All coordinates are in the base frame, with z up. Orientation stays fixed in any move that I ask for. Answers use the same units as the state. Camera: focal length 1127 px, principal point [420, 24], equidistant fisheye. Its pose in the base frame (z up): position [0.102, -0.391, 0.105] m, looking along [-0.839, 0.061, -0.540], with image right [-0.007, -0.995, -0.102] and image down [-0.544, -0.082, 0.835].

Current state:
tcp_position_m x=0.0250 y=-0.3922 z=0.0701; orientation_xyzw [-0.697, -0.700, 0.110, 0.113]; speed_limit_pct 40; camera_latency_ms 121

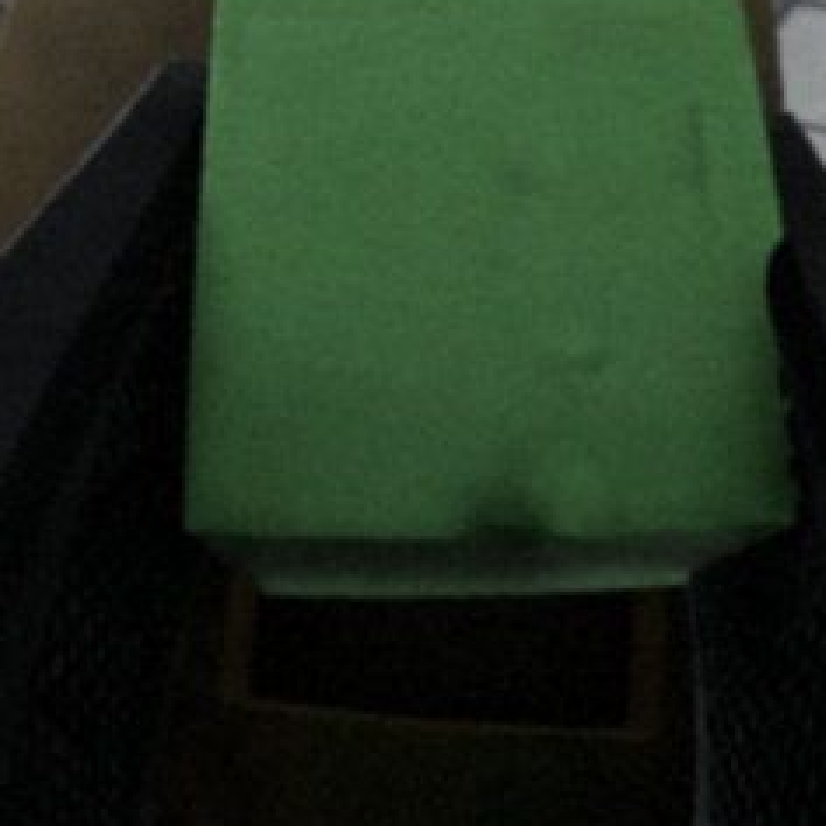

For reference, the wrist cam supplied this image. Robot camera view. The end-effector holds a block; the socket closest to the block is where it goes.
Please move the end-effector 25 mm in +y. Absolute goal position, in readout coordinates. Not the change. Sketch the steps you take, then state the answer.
Now at x=0.0250 y=-0.3922 z=0.0701
Move by x=0.0000 y=0.0250 z=0.0000
x: 0.0250 + 0.0000 = 0.0250
y: -0.3922 + 0.0250 = -0.3672
z: 0.0701 + 0.0000 = 0.0701
=> x=0.0250 y=-0.3672 z=0.0701
